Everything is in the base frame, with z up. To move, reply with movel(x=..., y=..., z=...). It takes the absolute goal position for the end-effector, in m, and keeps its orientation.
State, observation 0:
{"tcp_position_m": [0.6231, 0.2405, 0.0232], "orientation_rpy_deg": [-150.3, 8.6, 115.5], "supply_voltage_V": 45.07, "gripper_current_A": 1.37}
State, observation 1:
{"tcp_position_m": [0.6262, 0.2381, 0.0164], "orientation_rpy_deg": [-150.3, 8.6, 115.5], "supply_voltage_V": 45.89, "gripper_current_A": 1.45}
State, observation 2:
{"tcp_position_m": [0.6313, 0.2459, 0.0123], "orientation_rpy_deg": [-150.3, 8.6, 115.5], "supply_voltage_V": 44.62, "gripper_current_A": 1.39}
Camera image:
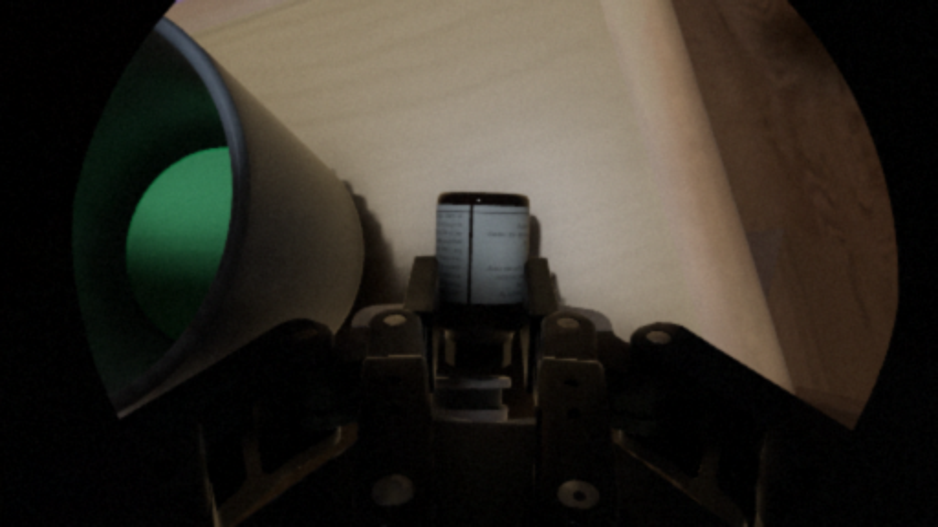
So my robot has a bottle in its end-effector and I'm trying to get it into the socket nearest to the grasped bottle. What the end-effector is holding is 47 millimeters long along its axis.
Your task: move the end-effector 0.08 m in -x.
movel(x=0.5513, y=0.2459, z=0.0123)
